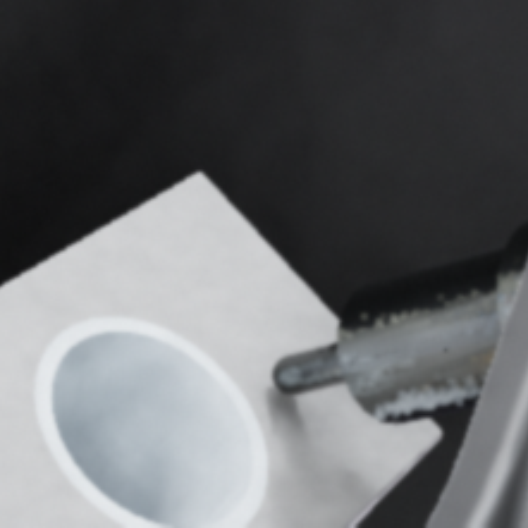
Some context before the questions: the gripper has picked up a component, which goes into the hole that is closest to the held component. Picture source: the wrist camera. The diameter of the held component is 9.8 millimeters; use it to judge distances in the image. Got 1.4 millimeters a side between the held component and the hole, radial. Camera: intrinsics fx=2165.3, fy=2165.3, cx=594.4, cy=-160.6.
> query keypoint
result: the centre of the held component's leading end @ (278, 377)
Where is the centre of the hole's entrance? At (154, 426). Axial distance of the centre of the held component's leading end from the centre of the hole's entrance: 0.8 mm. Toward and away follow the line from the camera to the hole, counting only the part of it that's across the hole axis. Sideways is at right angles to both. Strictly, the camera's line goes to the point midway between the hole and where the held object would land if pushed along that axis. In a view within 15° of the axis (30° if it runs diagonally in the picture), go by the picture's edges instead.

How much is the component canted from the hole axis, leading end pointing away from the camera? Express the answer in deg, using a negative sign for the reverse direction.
15
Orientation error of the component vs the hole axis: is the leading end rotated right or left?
left
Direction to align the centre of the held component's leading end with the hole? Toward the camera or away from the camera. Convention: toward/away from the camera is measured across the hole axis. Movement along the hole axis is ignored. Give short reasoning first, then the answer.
Leading end at (278, 377), hole at (154, 426)
Gap along the axis ≈ 0.8 mm
Pushed straight in, it lands at (270, 386)
Its miss has a component of 108.6 px away from the camera
Scale that way ≈ 11.99 px/mm
Offset = 108.6 / 11.99 = 9.1 mm
Answer: toward
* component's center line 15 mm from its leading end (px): (464, 333)
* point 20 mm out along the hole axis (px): (361, 195)
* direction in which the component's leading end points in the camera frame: [-0.76, 0.31, 0.58]
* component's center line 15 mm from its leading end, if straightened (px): (426, 216)
